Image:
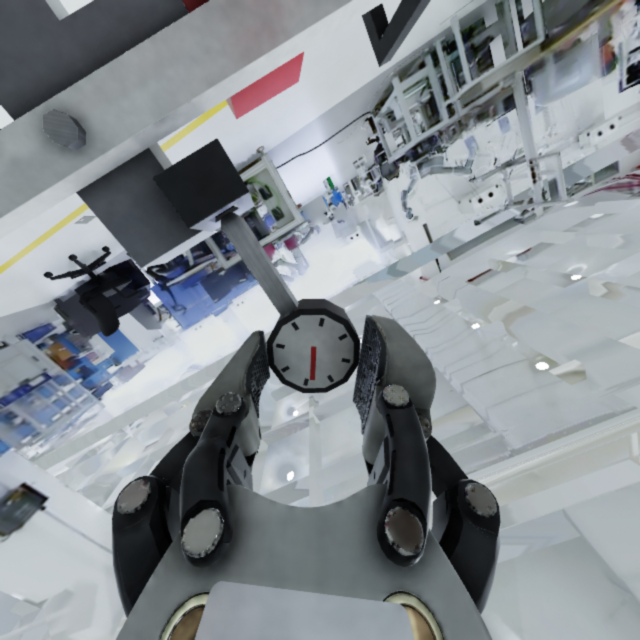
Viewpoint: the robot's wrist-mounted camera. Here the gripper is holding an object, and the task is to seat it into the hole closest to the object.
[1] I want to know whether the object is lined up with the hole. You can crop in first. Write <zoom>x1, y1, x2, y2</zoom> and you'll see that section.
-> <zoom>170, 180, 270, 280</zoom>
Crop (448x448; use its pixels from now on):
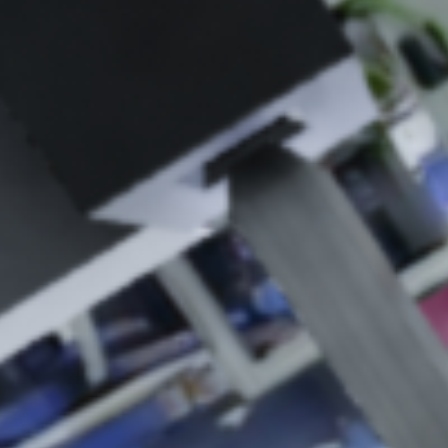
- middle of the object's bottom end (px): (256, 156)
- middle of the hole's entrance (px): (247, 151)
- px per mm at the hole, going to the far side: 1.8
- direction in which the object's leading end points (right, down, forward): [-0.52, -0.81, -0.26]
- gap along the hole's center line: 1 mm
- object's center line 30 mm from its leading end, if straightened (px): (430, 423)
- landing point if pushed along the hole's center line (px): (247, 143)

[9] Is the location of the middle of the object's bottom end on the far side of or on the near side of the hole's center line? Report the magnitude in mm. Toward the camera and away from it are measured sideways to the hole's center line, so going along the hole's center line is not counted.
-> Hard to tell from this view: probably between 6 mm to the near side and 5 mm to the far side. I'd look again from closer, or from another side.

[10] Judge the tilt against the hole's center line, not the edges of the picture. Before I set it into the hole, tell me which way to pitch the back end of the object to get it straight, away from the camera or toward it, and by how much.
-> Away from the camera by 6°

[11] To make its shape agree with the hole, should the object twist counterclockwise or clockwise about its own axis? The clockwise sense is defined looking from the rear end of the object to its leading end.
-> clockwise
